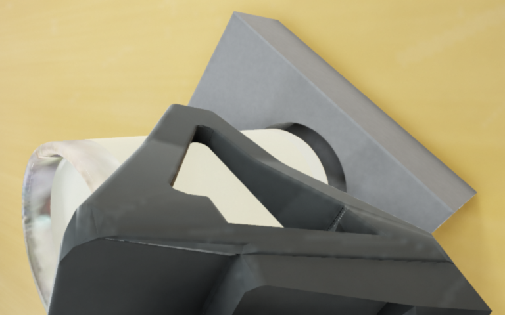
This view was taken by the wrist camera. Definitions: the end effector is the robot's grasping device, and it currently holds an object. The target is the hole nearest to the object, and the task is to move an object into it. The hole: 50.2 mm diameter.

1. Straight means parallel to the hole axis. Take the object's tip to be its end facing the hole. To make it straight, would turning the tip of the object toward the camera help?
No

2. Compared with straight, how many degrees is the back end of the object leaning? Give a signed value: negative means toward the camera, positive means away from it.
+3°

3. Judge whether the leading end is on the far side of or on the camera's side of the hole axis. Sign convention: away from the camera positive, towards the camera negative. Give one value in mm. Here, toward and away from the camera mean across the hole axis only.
2.8
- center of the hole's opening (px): (289,185)
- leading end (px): (280,187)
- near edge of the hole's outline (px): (342,168)
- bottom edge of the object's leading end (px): (298,244)
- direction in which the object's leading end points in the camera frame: [0.67, -0.13, 0.73]
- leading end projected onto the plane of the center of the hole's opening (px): (283,186)
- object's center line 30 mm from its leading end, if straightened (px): (229,204)
